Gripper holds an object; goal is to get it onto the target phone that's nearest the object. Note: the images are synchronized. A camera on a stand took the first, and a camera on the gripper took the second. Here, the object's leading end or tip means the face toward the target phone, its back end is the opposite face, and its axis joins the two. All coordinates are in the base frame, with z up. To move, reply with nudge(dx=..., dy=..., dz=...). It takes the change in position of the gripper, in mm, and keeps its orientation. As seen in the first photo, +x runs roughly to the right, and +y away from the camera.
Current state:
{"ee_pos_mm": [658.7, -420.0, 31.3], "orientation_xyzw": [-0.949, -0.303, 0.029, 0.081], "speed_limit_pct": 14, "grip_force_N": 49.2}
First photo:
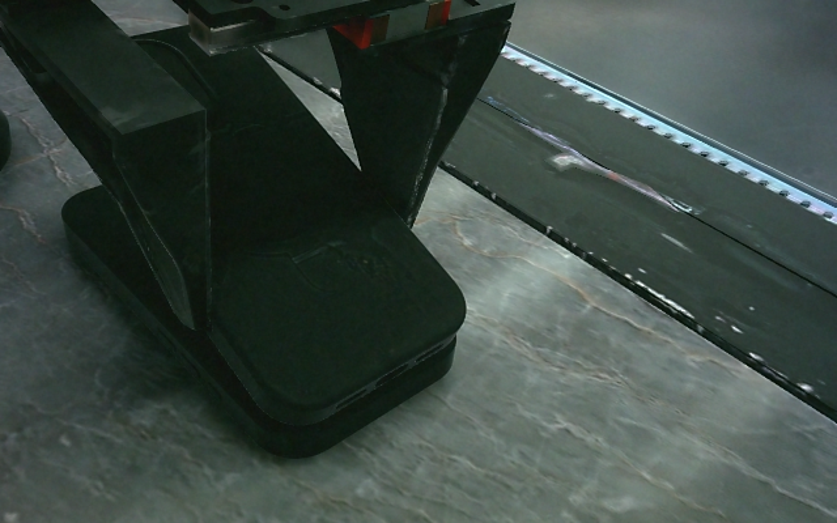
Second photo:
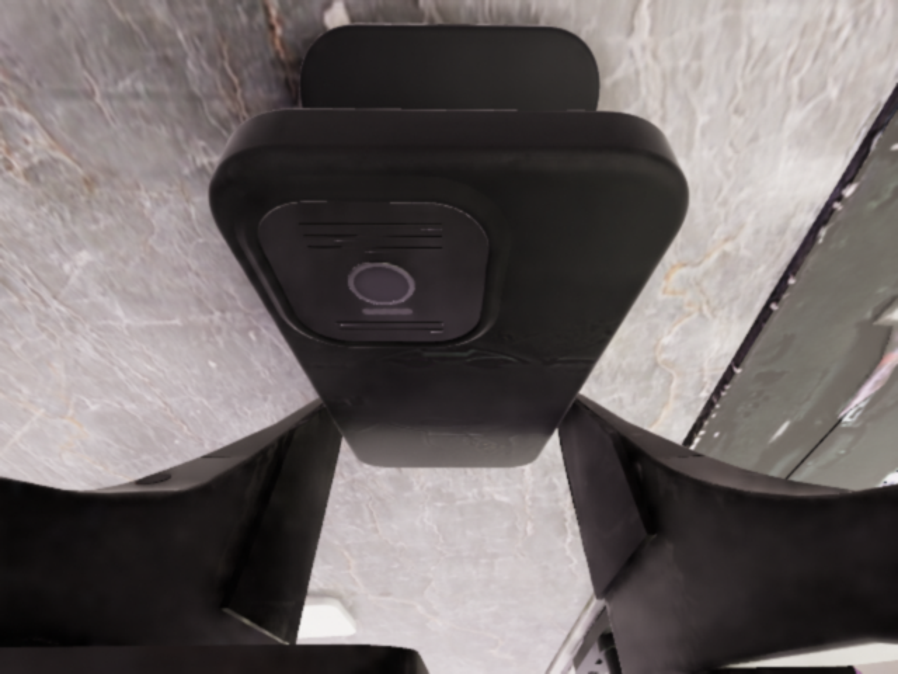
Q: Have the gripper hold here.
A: nudge(dx=0.0, dy=0.0, dz=0.0)
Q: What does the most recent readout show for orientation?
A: [-0.949, -0.303, 0.029, 0.081]
